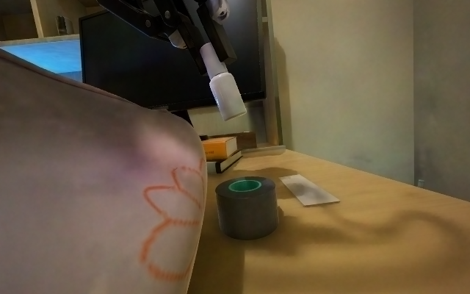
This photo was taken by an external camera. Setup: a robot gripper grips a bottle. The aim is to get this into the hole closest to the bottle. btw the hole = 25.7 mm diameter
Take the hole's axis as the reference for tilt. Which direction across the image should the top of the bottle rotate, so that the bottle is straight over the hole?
Right

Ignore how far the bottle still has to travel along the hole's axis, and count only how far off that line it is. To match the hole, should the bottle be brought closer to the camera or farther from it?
Farther

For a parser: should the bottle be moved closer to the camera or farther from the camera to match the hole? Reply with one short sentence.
It should be moved farther from the camera.

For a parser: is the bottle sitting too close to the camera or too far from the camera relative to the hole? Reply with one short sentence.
It is too close to the camera.
